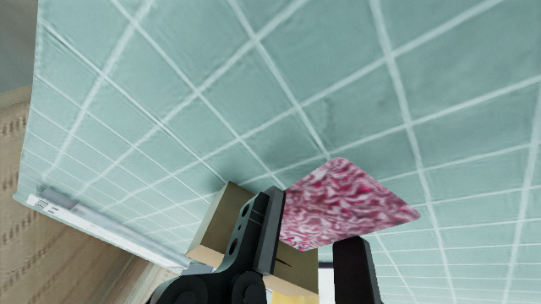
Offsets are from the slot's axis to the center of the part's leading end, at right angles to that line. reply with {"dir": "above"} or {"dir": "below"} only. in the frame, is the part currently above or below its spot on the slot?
{"dir": "above"}

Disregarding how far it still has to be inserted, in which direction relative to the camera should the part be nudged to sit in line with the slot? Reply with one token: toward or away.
away

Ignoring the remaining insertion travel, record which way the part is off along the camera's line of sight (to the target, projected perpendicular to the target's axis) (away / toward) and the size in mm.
Toward, 2.8 mm
